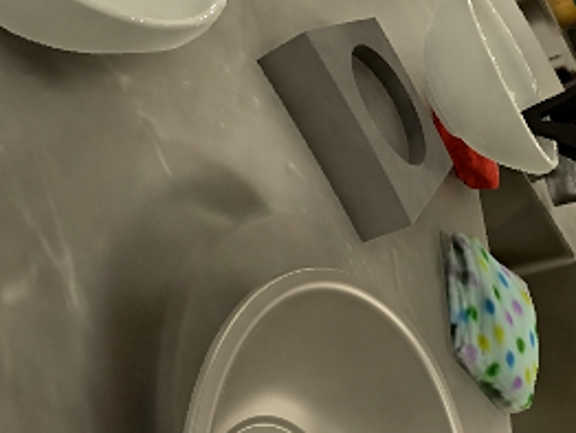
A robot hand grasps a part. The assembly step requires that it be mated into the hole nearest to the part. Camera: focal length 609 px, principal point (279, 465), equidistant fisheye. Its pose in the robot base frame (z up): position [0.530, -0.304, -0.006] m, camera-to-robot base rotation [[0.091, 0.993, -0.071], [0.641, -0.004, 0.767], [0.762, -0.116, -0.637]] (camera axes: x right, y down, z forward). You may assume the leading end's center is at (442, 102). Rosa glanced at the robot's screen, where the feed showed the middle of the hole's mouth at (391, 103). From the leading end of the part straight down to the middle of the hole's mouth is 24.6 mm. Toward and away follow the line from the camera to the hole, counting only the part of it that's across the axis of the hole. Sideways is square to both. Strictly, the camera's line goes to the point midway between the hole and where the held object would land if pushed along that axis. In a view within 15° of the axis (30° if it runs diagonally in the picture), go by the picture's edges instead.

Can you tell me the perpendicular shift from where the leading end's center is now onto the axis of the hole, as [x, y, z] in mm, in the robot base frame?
[1.7, -20.3, 0.0]
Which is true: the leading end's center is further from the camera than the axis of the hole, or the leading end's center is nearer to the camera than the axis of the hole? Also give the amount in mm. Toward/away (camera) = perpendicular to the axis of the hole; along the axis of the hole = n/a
Can't tell exactly from this view: somewhere between 2.0 mm further and 20.0 mm further. A closer look or another angle would help.
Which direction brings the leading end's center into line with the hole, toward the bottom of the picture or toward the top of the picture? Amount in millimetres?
11.2 mm up
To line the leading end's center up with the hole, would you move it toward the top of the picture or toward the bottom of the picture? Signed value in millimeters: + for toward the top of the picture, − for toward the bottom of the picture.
11.2
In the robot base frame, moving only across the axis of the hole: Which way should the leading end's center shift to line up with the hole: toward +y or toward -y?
-y
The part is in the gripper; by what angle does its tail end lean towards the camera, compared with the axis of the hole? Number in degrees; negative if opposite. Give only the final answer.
1
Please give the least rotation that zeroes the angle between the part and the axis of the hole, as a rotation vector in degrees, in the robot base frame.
[-1, 0, 0]
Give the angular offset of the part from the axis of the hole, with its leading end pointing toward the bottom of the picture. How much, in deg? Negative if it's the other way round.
1
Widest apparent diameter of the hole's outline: 135 px
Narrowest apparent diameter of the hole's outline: 44 px
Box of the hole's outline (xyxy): [351, 44, 425, 165]
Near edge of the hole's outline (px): (368, 112)
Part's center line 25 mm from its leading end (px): (478, 87)
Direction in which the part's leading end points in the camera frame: [-0.74, 0.12, 0.66]
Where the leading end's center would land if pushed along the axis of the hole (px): (407, 116)
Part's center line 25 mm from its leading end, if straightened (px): (478, 87)
